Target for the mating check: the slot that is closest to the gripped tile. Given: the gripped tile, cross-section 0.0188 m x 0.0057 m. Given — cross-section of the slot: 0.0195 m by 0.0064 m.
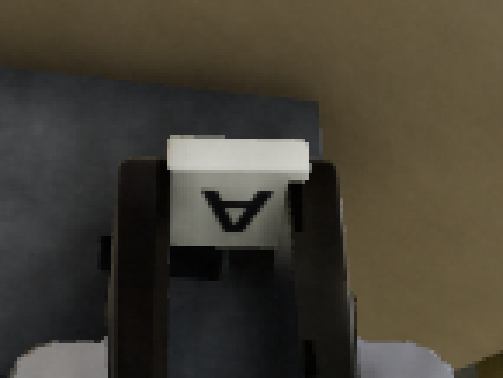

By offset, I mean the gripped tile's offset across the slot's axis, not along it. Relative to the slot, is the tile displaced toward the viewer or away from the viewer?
Away from the viewer

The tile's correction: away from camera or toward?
Toward the camera.

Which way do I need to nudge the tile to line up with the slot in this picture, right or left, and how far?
Left, 9 mm

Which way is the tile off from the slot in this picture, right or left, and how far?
Right, 9 mm

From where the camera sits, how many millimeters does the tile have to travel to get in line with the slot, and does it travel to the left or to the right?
9 mm, to the left

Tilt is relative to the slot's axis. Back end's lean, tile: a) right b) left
b
